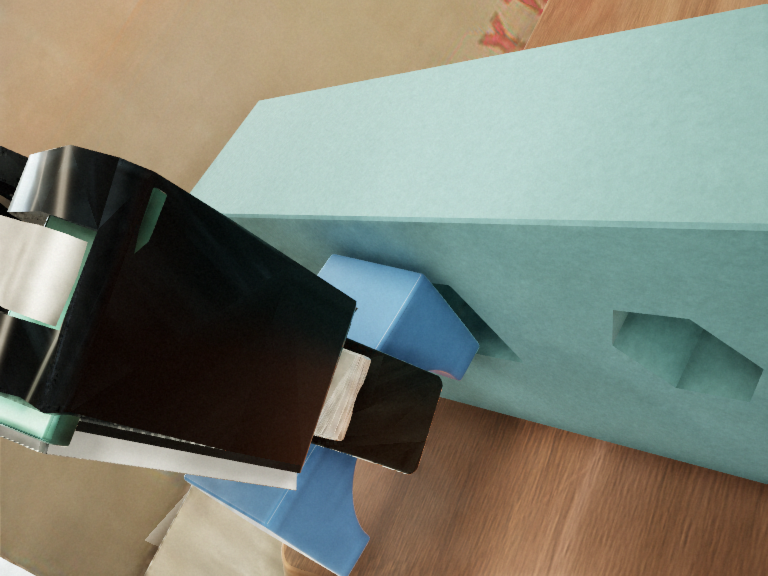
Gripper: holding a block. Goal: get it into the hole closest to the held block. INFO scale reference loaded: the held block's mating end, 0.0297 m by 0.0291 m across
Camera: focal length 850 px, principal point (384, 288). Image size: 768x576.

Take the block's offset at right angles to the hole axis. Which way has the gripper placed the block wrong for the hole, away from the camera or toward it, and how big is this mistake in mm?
Toward the camera, 2.8 mm.
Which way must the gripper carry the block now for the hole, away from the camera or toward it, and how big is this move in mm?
Away from the camera, 2.8 mm.
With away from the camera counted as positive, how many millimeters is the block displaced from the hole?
-2.8 mm
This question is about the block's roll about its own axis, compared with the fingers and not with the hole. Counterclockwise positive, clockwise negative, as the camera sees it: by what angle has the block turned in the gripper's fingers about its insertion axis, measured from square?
-11°
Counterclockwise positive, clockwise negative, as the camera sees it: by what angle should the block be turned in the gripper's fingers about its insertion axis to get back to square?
11°
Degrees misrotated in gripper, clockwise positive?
+11°
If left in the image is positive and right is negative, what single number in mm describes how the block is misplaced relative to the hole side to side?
+9.8 mm
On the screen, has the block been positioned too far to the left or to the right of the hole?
It has been positioned too far to the left.
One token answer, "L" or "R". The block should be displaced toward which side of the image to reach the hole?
R
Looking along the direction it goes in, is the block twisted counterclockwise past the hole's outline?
No.
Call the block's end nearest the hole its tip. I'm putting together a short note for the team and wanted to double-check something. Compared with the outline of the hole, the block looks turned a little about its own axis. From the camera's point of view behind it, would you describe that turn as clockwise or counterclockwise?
Clockwise
